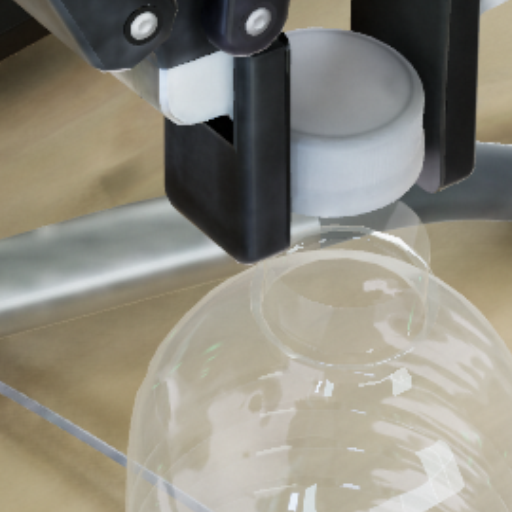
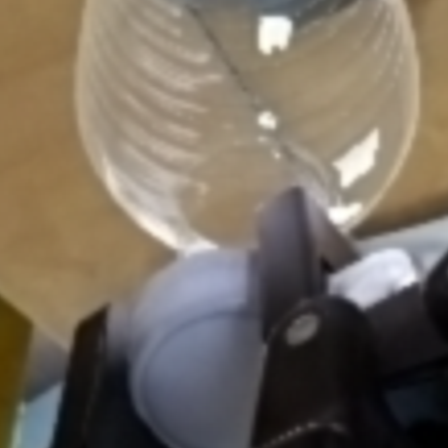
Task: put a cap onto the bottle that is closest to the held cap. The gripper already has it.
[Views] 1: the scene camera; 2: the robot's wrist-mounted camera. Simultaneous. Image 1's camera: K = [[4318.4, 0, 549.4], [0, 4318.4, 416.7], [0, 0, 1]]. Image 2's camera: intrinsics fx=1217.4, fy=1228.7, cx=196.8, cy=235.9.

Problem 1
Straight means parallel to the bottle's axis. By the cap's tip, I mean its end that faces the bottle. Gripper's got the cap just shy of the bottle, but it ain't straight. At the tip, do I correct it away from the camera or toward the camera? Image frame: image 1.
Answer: Away
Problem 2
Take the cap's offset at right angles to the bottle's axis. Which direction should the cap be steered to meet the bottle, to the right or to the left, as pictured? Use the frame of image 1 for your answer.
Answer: It should be steered to the right.
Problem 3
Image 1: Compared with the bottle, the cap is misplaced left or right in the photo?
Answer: Left
